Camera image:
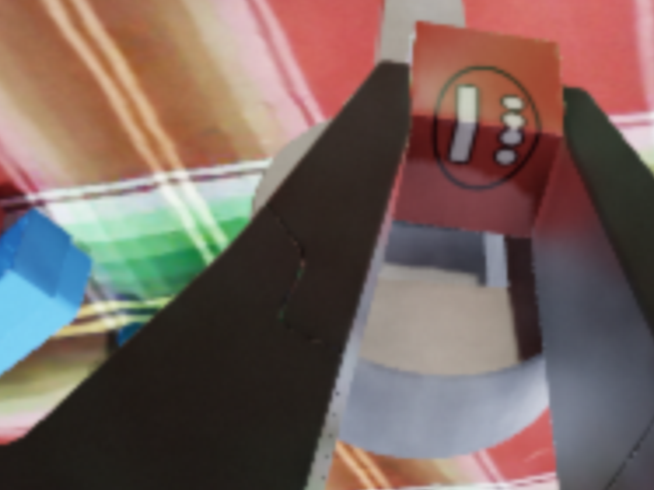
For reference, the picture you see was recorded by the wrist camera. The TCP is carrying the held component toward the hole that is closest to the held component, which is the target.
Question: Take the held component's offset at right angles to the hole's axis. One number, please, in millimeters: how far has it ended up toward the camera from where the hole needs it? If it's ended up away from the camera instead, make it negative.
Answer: -4.1 mm

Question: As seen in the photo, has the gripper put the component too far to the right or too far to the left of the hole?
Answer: It has put it too far to the right.

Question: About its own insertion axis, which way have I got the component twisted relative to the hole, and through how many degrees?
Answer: Clockwise, through 3 degrees.

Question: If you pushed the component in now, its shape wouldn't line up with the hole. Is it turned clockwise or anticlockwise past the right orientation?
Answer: It's turned clockwise past it.

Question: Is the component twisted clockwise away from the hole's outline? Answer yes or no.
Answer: Yes
